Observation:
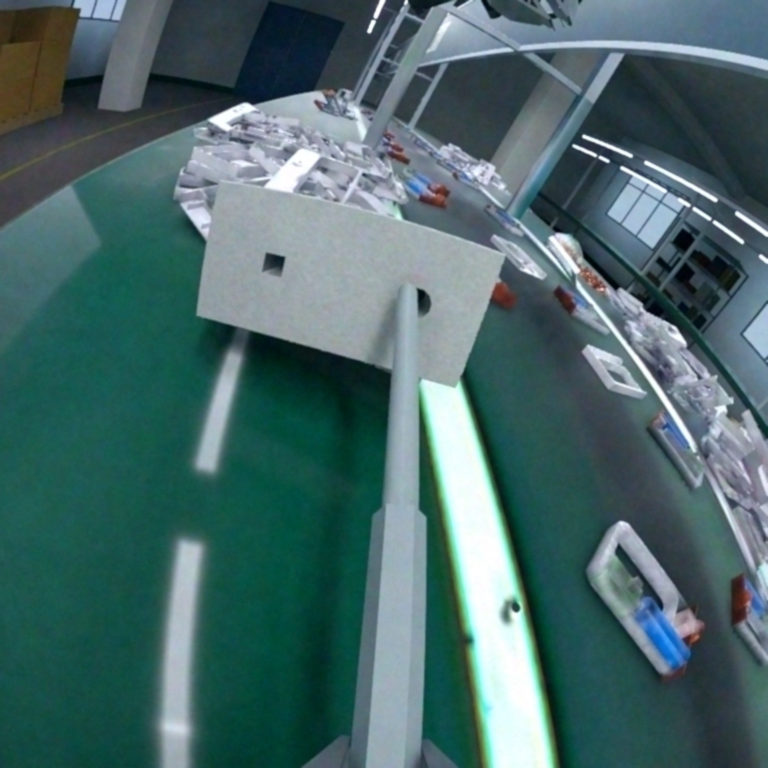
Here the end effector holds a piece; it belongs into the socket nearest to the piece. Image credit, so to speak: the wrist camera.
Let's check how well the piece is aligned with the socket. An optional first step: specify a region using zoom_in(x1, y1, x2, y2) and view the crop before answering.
zoom_in(350, 230, 460, 340)
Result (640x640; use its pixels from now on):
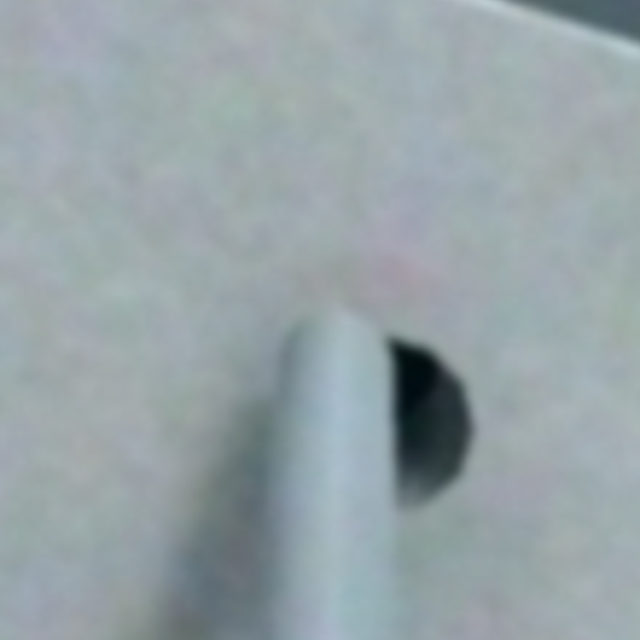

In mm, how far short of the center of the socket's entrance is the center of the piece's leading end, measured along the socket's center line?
Unclear when looking along the axis: roughly 4 to 20 mm. A side view would settle it.
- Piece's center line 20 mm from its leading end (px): (330, 525)

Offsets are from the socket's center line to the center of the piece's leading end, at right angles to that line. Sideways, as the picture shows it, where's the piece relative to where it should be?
Too far left

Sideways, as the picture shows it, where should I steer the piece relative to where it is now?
Further right

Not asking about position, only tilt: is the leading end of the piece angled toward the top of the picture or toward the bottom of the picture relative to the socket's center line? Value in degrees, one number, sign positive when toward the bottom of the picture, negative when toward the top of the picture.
-17
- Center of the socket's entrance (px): (381, 426)

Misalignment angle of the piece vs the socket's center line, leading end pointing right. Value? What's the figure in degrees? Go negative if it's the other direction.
1
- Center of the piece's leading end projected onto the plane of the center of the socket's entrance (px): (332, 341)
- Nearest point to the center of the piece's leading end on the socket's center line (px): (385, 448)
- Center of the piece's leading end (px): (334, 359)

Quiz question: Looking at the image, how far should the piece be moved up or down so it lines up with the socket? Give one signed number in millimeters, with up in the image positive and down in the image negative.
-5.7 mm
